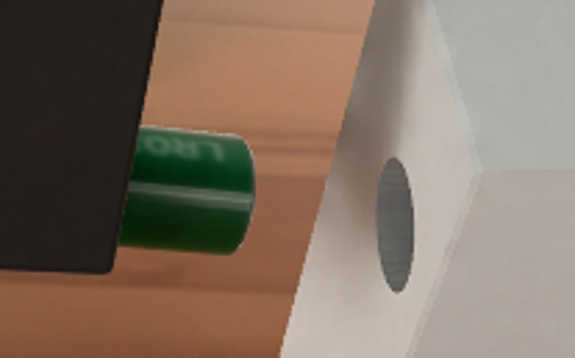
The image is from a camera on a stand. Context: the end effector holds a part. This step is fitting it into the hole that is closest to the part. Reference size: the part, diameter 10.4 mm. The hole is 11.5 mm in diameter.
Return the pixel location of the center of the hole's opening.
(394, 225)
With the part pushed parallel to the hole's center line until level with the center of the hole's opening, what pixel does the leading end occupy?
(381, 192)
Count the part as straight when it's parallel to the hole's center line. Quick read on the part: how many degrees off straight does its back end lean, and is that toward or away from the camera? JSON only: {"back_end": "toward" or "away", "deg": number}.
{"back_end": "toward", "deg": 8}
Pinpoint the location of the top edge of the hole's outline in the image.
(392, 156)
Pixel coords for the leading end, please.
(237, 196)
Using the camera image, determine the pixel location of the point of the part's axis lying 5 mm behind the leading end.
(181, 190)
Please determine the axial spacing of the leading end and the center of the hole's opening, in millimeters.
13
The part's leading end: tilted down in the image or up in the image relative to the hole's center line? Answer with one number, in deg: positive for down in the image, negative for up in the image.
6
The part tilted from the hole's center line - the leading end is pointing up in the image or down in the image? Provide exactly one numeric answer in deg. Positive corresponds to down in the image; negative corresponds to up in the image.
6
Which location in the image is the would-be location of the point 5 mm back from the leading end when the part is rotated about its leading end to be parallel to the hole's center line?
(179, 197)
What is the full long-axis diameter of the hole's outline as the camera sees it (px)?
136
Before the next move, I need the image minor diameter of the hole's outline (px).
38
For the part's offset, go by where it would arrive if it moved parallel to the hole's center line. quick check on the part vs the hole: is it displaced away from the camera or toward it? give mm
away from the camera, 4 mm
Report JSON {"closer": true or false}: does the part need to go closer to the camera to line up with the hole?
{"closer": true}
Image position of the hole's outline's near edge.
(414, 225)
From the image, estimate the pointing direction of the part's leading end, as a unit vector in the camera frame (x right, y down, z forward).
[0.94, 0.08, 0.32]
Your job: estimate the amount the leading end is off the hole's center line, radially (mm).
5
